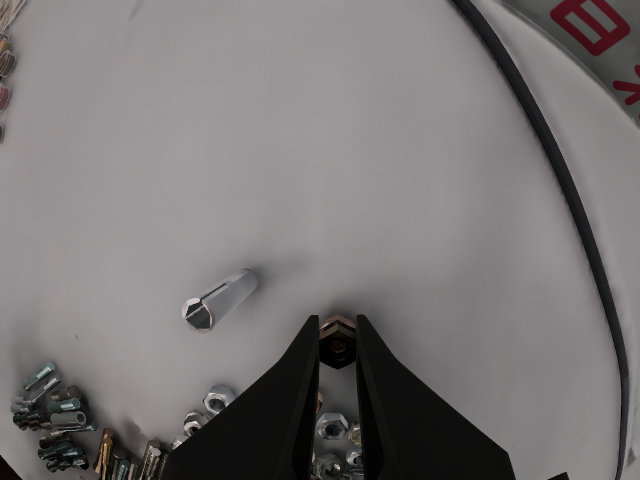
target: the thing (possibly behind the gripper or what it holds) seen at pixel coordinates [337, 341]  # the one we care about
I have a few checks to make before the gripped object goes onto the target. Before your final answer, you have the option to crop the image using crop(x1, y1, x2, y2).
crop(300, 290, 400, 390)
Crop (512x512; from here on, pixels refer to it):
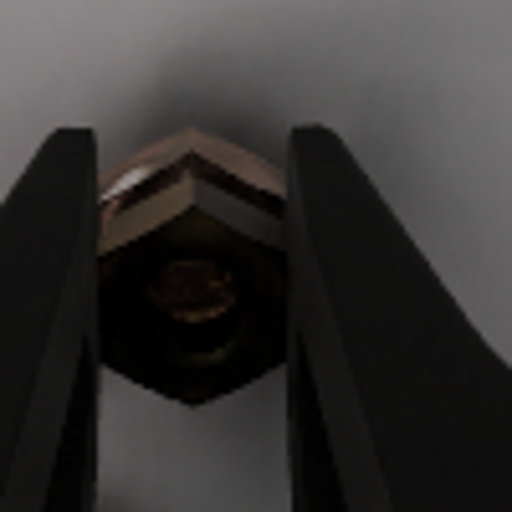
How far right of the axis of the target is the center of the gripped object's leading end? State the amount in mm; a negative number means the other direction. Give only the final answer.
0
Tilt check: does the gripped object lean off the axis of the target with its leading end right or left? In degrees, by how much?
0°
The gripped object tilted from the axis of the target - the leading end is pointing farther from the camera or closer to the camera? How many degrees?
0°
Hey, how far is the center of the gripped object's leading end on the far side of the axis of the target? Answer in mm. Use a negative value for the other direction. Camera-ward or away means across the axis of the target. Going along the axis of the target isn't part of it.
0
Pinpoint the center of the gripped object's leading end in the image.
(192, 273)
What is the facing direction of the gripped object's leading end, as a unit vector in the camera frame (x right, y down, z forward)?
[0.05, -0.08, 1.00]
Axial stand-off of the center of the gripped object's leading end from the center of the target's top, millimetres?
1 mm
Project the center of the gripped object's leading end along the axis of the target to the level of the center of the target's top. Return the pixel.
(192, 266)
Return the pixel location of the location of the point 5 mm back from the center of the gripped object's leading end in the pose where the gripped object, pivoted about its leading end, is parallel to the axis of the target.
(193, 301)
